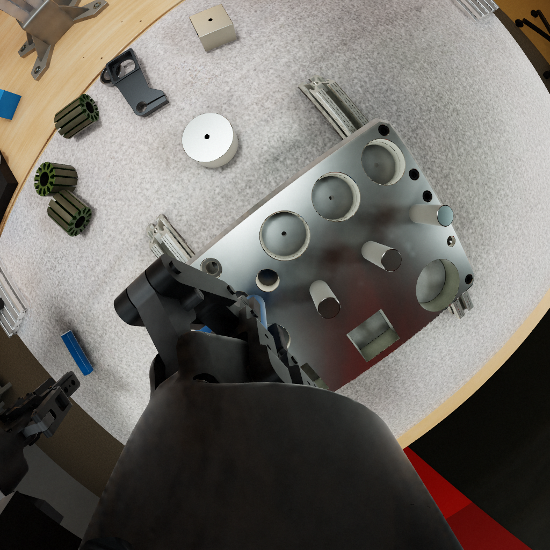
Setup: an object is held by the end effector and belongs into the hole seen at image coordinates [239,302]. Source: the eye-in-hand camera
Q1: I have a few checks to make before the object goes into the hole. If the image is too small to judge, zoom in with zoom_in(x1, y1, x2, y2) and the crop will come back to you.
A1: zoom_in(210, 260, 310, 360)
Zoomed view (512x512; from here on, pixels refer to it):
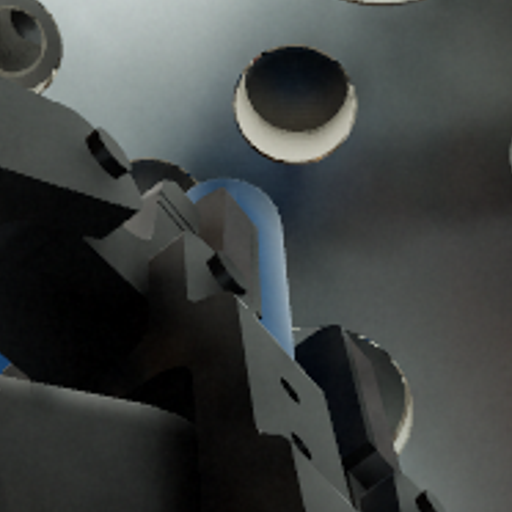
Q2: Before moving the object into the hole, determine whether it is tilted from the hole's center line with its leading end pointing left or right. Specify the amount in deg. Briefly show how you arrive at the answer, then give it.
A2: Leading end at (225, 230)
10 mm back along its center line: (224, 251)
If it were straight, that would be at (220, 252)
The difference has a component of 4.0 px right
At about 6.56 px/mm, that's 4.0 / 6.56 = 0.6 mm
Its back end leans asin(0.6 / 10) = 3° that way, so its leading end points left
Answer: Left, 3°
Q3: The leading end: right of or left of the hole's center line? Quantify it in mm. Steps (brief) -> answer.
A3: Leading end at (225, 230), hole at (149, 215)
Gap along the axis ≈ 1.3 mm
Pushed straight in, it lands at (225, 228)
Its miss has a component of 76.4 px right
Scale that way ≈ 6.24 px/mm
Offset = 76.4 / 6.24 = 12.2 mm
Answer: Right, 12.2 mm
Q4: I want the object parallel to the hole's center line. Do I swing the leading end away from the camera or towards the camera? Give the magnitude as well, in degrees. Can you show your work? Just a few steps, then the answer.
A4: If it were straight, the object would be seen about 20° from end-on
It's seen about 19° from end-on
Its back end leans 20 - 19 = 1° towards the camera, so its leading end points away from the camera
Answer: Towards, 1°
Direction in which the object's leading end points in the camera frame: [-0.06, -0.22, 0.97]
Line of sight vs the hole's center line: 20°
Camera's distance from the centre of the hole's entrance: 22.8 cm
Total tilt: 4°
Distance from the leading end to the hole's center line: 12.4 mm
